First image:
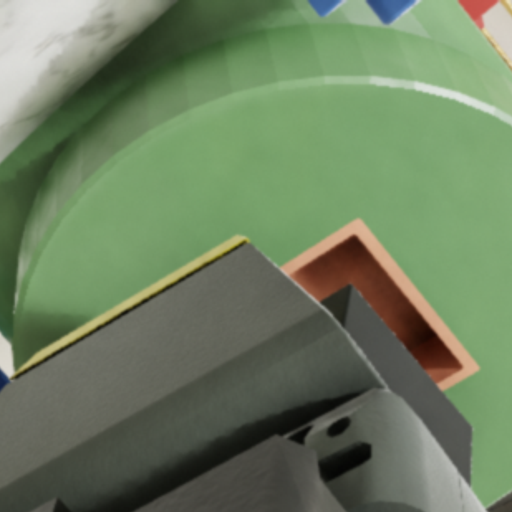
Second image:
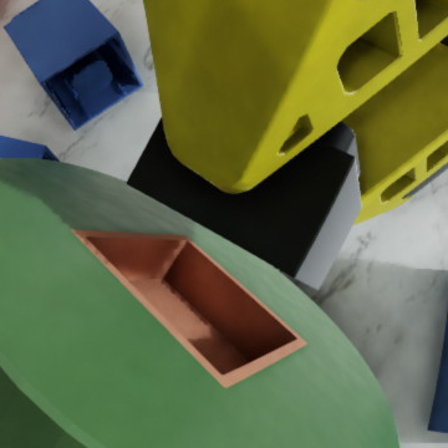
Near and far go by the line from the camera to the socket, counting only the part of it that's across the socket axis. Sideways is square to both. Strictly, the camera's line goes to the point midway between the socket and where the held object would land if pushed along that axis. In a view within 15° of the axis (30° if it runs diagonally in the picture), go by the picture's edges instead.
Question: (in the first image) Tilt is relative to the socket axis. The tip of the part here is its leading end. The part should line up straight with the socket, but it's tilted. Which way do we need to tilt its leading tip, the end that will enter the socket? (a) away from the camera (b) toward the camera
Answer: b
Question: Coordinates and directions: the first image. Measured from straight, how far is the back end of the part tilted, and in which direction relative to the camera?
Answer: 6.7°, toward the camera
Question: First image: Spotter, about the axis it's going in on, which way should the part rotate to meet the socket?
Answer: Clockwise
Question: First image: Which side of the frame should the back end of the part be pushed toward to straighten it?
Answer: Right
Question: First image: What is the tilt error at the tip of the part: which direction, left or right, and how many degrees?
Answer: Right, 13.3°
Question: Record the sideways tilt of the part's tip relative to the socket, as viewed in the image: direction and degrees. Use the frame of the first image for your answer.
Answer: Right, 13.3°
